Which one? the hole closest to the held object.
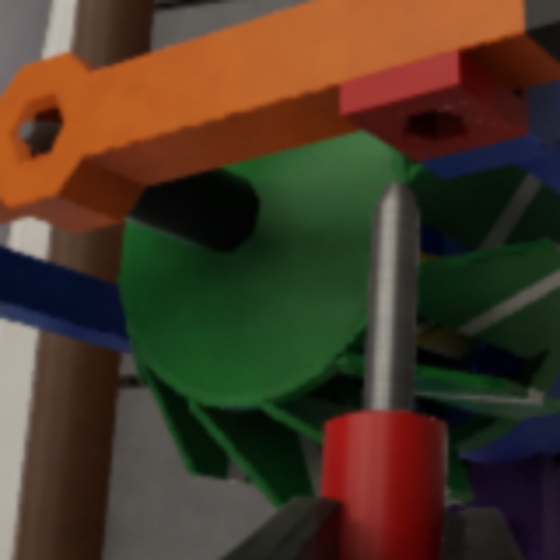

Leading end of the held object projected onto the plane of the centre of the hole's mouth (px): (397, 123)
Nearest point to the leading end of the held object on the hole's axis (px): (435, 188)
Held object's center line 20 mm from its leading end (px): (391, 332)
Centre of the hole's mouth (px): (435, 125)
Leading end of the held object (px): (397, 186)
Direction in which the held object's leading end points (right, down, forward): [0.00, -0.91, 0.41]
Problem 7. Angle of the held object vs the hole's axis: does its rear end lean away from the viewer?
No
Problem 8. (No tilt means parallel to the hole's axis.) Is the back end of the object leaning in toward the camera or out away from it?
toward
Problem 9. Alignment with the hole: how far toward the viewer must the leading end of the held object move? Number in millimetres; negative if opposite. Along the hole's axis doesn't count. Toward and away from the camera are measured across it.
-0.8
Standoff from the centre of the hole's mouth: 8.8 mm
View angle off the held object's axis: 63 degrees
